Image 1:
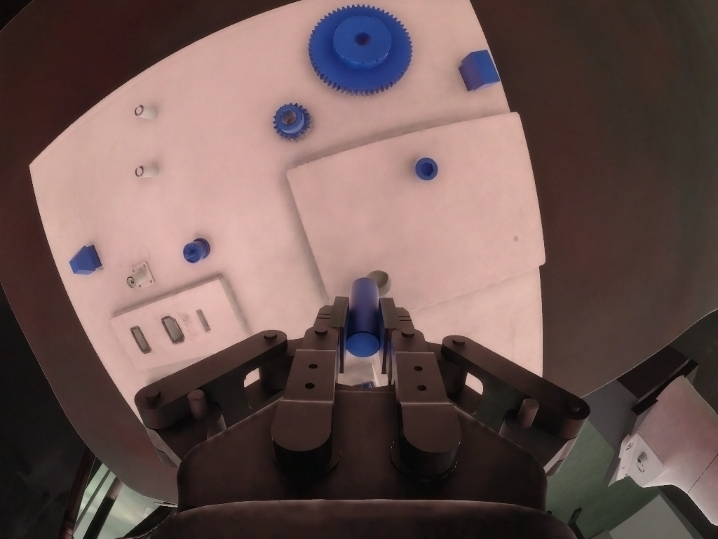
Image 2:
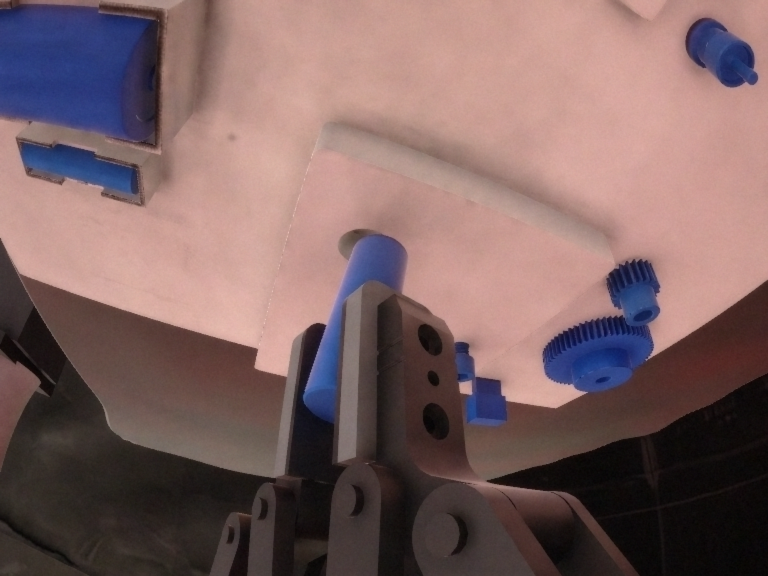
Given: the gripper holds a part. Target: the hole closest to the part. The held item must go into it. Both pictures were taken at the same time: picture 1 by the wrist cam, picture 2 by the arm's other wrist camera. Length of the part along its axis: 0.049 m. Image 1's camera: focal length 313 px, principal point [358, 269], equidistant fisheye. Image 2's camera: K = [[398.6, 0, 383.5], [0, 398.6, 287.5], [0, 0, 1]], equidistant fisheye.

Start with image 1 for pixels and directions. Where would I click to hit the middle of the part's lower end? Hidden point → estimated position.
[364, 289]
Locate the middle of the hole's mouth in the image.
[377, 283]
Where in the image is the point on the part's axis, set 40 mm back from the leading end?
[363, 332]
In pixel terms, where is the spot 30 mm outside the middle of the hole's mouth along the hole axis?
[384, 302]
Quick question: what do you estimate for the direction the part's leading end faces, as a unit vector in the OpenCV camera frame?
[0.03, -0.46, 0.89]
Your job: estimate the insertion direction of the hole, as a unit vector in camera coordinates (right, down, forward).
[-0.06, -0.28, 0.96]
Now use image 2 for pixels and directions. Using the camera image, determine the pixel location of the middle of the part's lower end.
[380, 256]
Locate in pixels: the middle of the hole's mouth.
[365, 248]
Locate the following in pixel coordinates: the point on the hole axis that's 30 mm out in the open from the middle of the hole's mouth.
[355, 332]
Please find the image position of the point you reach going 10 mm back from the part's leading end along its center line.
[374, 279]
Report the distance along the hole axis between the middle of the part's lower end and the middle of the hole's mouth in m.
0.009 m
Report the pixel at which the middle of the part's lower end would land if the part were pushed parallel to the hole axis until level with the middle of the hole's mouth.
[382, 234]
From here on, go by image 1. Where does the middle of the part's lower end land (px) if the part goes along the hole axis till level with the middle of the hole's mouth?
[363, 284]
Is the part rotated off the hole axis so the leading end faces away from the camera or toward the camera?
Toward
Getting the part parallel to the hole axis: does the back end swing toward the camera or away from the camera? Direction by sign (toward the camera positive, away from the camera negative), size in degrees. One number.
9
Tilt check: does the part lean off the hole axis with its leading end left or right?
Right
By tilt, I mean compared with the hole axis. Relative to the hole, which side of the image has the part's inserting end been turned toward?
Right
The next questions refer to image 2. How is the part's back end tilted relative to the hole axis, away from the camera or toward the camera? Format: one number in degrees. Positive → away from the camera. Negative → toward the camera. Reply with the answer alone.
-10
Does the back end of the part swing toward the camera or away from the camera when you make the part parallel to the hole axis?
Away
